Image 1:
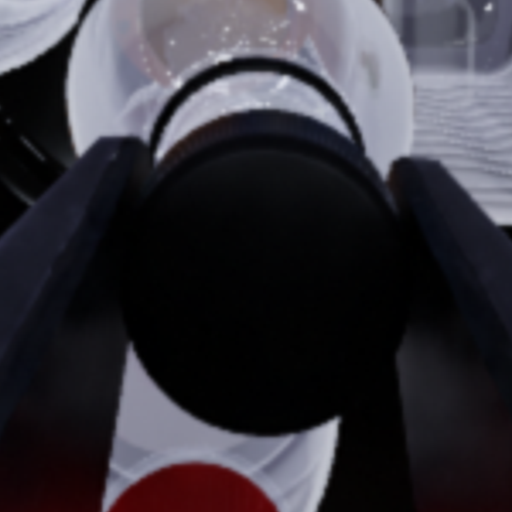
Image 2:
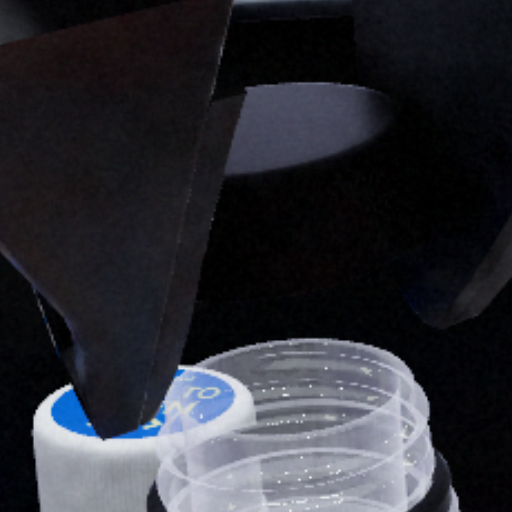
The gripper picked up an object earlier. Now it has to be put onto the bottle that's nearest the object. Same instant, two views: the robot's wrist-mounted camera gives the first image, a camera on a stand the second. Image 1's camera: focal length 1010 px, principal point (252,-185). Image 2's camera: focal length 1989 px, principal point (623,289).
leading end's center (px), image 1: (265,246)
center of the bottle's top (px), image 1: (260,199)
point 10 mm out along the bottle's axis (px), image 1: (266,228)
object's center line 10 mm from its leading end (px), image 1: (265,282)
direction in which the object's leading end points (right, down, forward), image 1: [0.01, 0.06, 1.00]
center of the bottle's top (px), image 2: (290,385)
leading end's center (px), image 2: (271,239)
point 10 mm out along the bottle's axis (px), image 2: (281,293)
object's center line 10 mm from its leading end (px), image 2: (255,142)
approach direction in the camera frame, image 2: [0.02, 0.93, 0.37]
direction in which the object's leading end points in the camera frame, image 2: [0.08, 0.91, 0.40]
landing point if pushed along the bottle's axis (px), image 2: (284,386)
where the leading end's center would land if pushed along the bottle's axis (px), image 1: (256,198)
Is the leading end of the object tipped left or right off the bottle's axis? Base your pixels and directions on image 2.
right
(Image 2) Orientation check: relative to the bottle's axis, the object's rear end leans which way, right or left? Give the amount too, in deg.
left, 4°
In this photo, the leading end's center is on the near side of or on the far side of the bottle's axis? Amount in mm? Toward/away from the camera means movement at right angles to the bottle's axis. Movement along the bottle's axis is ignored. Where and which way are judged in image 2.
0 mm
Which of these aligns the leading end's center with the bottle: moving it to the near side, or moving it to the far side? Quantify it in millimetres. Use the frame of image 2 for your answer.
0 mm
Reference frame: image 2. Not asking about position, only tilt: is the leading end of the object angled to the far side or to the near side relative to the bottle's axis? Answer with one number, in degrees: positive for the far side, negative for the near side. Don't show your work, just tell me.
1
